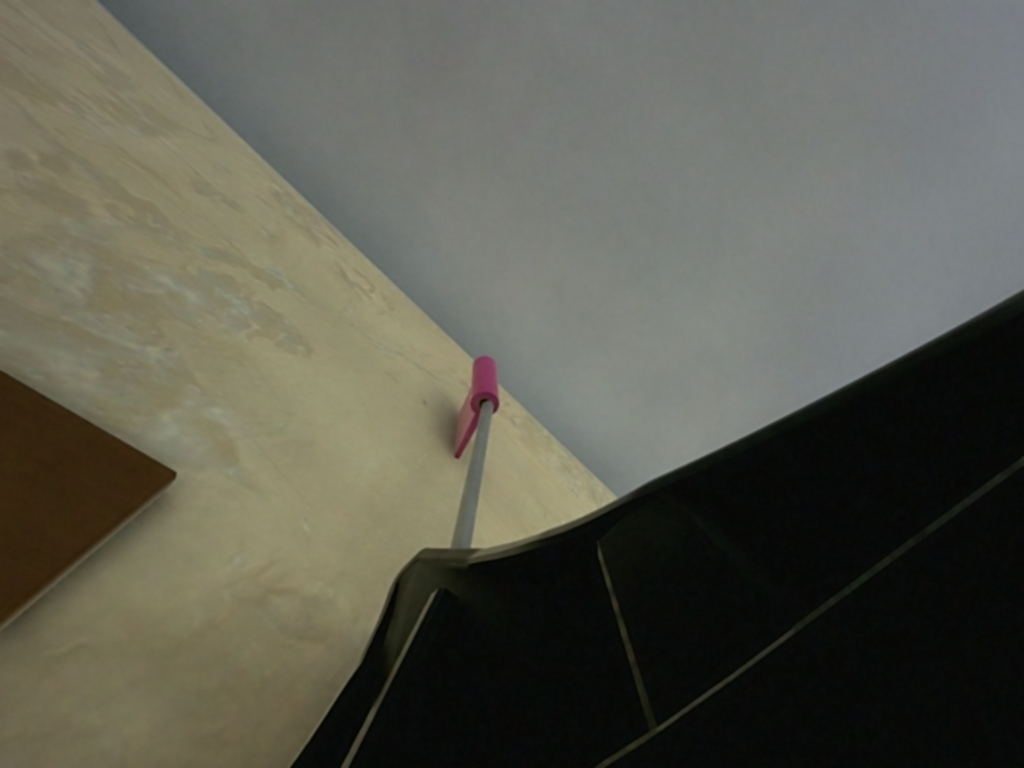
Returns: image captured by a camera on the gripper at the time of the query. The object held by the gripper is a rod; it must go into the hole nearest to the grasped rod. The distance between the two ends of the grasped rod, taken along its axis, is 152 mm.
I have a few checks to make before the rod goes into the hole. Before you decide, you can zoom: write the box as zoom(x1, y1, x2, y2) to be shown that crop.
zoom(430, 340, 530, 440)
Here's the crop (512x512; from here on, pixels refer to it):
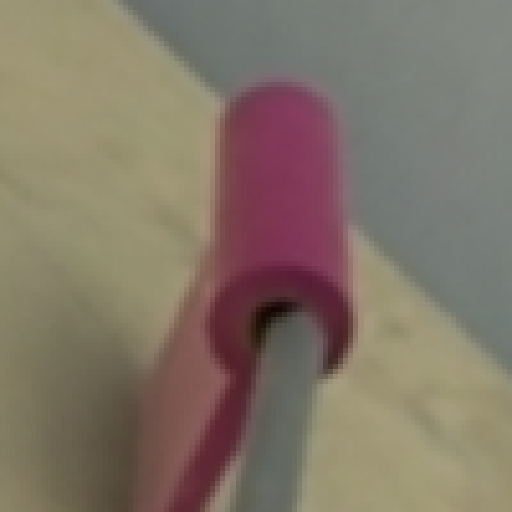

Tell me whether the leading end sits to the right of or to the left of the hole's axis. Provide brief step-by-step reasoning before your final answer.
Leading end at (300, 317), hole at (280, 329)
Gap along the axis ≈ 2.4 mm
Pushed straight in, it lands at (299, 306)
Its miss has a component of 19.5 px to the right
Scale that way ≈ 8.72 px/mm
Offset = 19.5 / 8.72 = 2.2 mm
Answer: right

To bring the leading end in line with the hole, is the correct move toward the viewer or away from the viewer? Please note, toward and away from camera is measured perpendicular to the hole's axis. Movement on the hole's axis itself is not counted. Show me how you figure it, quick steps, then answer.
Leading end at (300, 317), hole at (280, 329)
Gap along the axis ≈ 2.4 mm
Pushed straight in, it lands at (299, 306)
Its miss has a component of 22.3 px toward the viewer
Scale that way ≈ 7.51 px/mm
Offset = 22.3 / 7.51 = 3.0 mm
Answer: away

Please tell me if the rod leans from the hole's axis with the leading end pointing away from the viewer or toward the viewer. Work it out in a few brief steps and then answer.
If it were straight, the rod would be seen about 30° from end-on
It's seen about 25° from end-on
Its tail end leans 30 - 25 = 5° toward the viewer, so its leading end points away from the viewer
Answer: away

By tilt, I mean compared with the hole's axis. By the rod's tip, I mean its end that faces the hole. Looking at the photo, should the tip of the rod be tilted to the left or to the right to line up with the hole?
To the left.

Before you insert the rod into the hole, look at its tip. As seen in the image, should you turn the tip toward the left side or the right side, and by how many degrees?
The left side, 5 degrees
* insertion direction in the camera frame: [-0.07, -0.46, 0.88]
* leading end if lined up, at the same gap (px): (280, 340)
